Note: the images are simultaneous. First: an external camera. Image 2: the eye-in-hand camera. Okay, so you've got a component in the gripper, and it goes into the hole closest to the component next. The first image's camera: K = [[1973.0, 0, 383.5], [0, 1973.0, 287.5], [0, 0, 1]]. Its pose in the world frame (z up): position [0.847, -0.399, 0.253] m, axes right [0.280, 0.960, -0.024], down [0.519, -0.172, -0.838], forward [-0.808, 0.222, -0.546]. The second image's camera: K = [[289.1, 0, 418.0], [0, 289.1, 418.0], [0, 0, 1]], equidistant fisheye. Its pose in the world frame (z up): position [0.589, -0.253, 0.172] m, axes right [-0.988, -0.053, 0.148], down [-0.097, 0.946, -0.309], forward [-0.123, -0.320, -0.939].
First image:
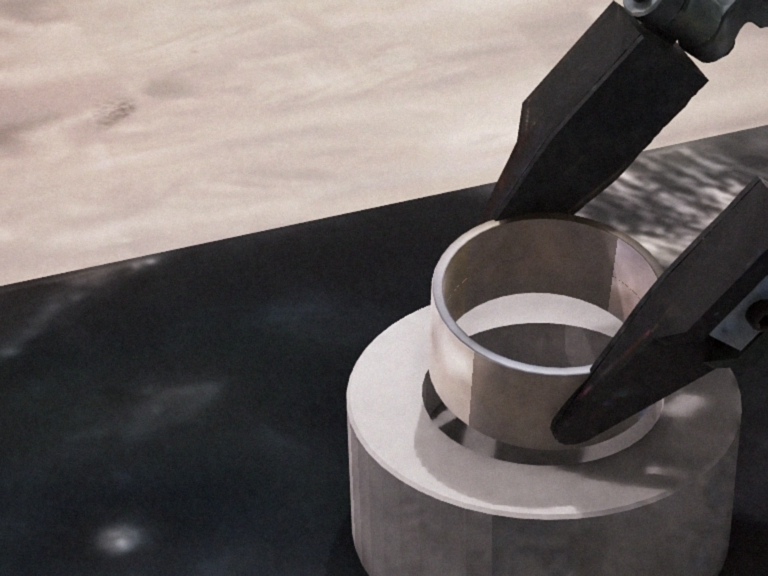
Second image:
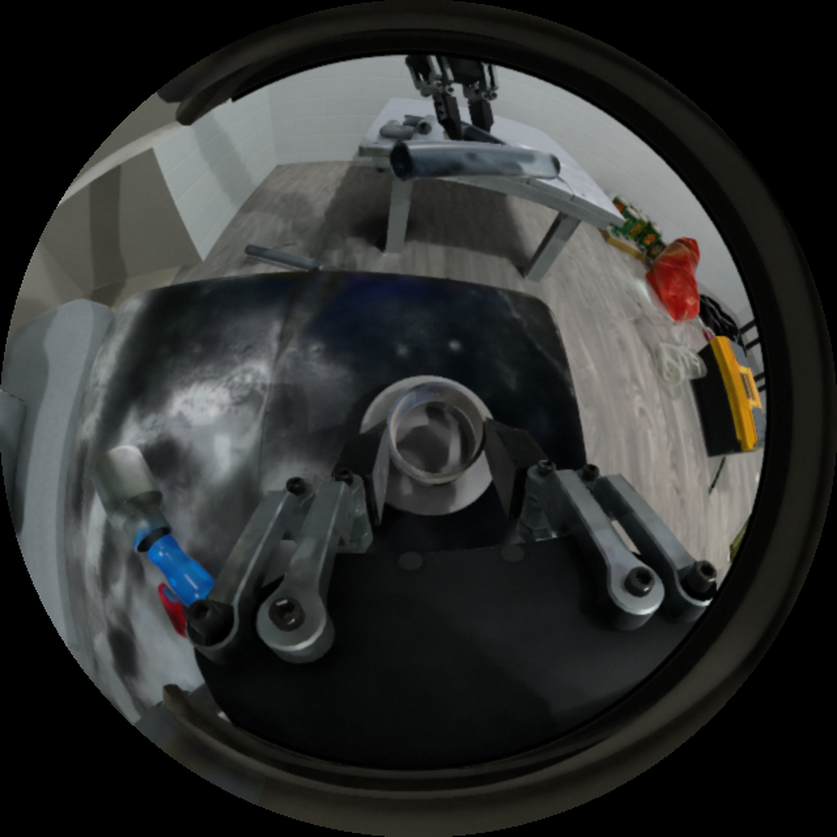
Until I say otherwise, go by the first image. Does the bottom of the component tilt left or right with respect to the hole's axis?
left

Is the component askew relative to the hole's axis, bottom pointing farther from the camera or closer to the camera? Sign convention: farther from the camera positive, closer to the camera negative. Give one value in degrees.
10
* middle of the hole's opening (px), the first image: (542,390)
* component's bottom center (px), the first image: (543,365)
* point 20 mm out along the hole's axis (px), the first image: (544,302)
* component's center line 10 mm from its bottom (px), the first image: (548,326)
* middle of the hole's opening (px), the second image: (432,441)
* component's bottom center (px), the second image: (435,439)
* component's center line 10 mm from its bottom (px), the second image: (436,433)
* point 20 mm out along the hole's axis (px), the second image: (441,430)
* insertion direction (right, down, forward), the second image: [-0.15, 0.31, 0.94]
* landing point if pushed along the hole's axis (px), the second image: (433,441)
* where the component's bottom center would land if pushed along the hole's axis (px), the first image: (543,389)
